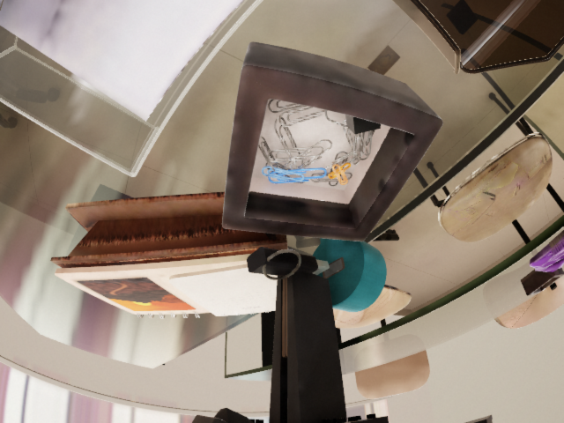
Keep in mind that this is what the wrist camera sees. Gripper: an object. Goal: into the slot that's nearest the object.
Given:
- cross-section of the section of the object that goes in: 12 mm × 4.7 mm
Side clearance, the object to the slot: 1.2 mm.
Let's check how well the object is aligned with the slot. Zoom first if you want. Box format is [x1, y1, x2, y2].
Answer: [270, 210, 380, 320]
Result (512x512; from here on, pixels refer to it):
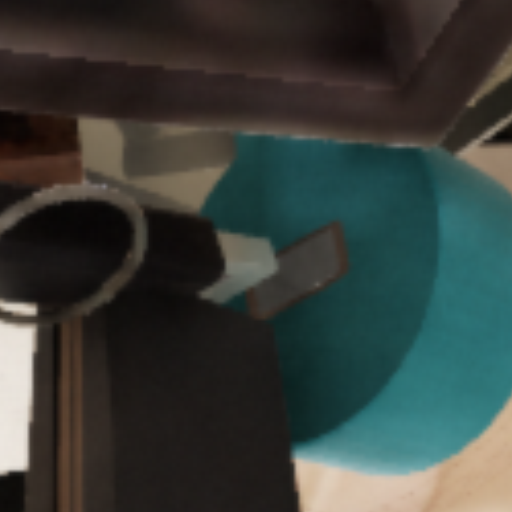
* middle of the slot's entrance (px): x=294, y=272
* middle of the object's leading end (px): x=238, y=274
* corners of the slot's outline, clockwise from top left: x=252, y=271, x=331, y=226, x=340, y=273, x=258, y=317
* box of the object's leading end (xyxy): [199, 237, 279, 310]
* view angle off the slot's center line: 45°
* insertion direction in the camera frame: [0.77, 0.39, 0.50]
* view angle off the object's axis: 39°
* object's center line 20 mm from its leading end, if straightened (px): x=119, y=228
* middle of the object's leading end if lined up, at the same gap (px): x=231, y=247
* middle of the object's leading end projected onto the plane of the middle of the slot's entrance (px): x=302, y=298

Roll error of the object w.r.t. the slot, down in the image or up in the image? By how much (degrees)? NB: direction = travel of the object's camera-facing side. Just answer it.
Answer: 2° up

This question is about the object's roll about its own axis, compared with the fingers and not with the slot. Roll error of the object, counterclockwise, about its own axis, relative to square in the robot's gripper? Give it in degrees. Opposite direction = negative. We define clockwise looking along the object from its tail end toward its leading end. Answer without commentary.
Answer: -1

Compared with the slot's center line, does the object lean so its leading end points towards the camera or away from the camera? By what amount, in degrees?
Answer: 9° away

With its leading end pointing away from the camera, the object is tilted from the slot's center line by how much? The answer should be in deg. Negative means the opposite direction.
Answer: 9

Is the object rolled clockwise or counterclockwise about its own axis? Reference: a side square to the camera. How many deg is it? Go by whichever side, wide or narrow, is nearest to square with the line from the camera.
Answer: 31° counterclockwise

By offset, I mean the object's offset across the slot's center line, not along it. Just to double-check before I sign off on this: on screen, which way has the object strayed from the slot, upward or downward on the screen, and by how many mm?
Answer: Downward, 2.8 mm

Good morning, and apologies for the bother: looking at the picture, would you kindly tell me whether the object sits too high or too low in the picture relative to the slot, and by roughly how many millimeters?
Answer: Too low, by 2.8 mm

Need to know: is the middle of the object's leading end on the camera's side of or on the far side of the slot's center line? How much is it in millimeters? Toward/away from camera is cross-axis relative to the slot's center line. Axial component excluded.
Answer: 3.0 mm to the camera's side

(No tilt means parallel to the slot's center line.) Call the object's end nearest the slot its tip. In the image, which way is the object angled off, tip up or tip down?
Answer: Tip up
